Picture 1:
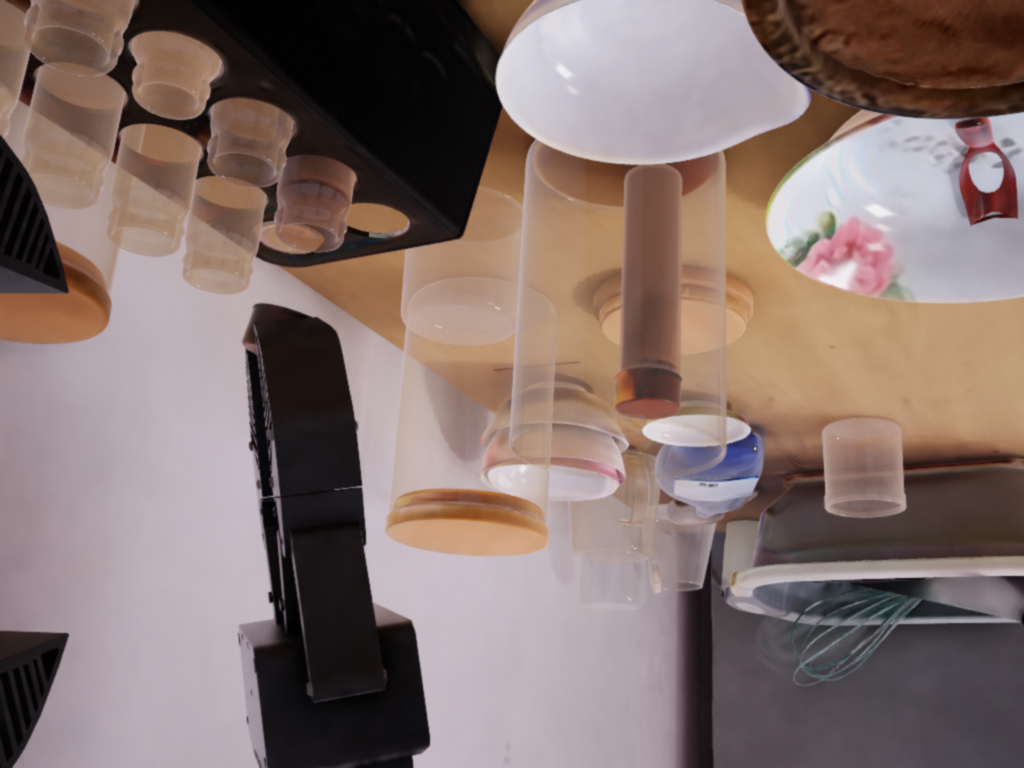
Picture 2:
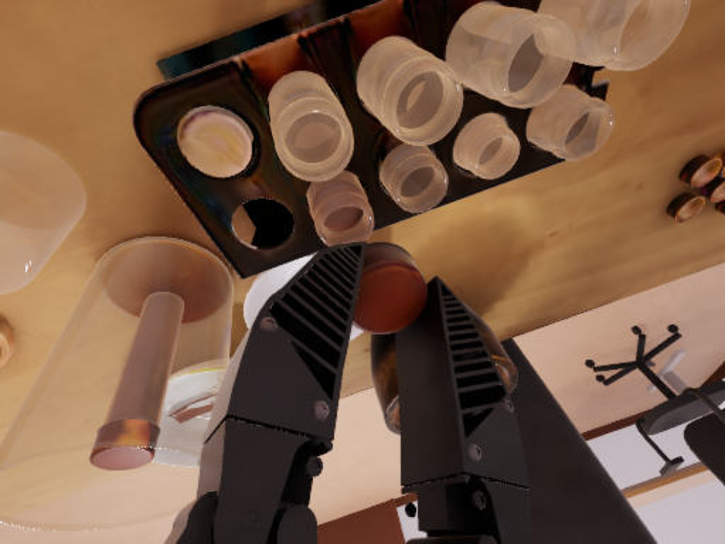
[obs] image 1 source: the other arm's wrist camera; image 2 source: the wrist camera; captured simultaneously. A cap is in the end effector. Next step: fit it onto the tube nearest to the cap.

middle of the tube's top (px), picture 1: (308, 238)
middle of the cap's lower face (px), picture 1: (294, 319)
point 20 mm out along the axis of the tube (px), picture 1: (302, 285)
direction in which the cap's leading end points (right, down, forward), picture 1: [0.28, -0.94, 0.21]
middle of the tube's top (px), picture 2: (347, 228)
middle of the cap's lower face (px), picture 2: (377, 279)
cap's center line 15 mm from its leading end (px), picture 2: (385, 300)
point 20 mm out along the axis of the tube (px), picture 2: (356, 254)
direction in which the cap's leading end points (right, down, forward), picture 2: [-0.16, -0.45, 0.88]
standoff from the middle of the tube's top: 36 mm
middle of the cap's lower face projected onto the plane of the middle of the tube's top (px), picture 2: (356, 227)
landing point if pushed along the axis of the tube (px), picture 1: (305, 232)
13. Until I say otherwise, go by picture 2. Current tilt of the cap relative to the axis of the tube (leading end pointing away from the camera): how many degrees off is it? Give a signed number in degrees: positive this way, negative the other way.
+15
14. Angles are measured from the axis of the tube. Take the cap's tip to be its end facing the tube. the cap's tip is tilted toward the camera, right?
no
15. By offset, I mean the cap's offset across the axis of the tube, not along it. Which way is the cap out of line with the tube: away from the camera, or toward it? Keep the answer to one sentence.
It is out of line away from the camera.
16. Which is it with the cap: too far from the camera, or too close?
Too far from the camera, 2 mm.
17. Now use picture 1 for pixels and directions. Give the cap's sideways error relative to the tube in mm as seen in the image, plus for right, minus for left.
-1 mm
